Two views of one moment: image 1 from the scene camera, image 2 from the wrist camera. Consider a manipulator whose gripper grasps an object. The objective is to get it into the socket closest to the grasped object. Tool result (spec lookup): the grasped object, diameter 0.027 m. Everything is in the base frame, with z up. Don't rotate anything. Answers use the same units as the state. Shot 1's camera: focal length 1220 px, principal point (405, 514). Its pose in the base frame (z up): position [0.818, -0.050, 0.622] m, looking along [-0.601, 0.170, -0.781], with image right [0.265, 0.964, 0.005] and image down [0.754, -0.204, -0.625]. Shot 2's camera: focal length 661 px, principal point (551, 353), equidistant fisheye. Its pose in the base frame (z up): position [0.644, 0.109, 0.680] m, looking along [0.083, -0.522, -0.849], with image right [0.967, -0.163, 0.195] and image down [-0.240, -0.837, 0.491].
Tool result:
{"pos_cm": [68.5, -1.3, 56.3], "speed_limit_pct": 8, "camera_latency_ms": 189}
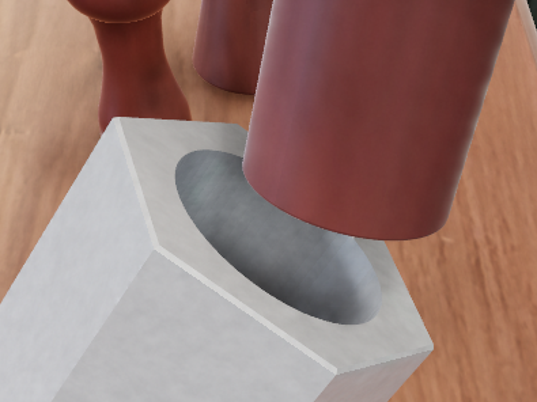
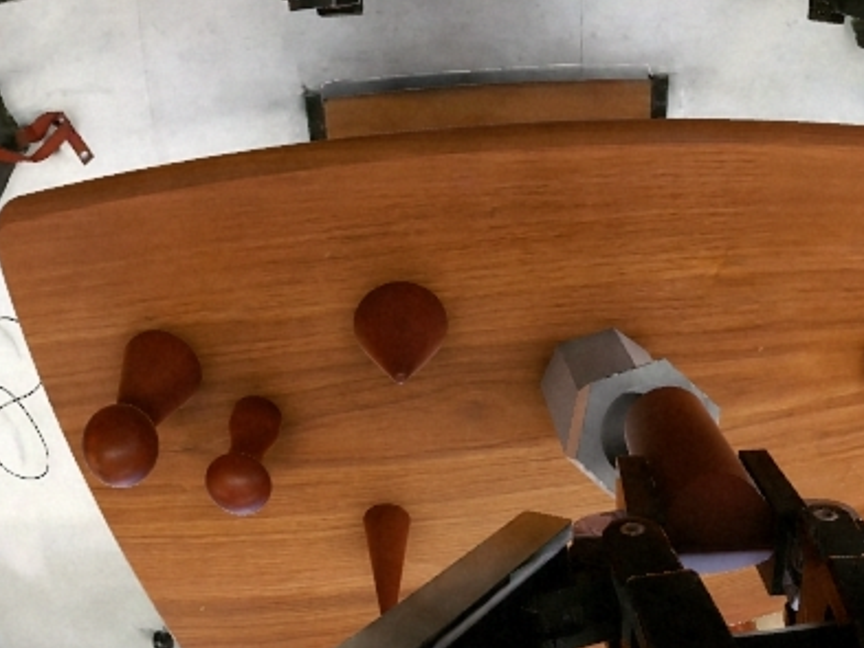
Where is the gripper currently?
[68.5, -1.3, 56.3]
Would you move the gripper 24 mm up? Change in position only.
[0.0, 0.0, 2.4]
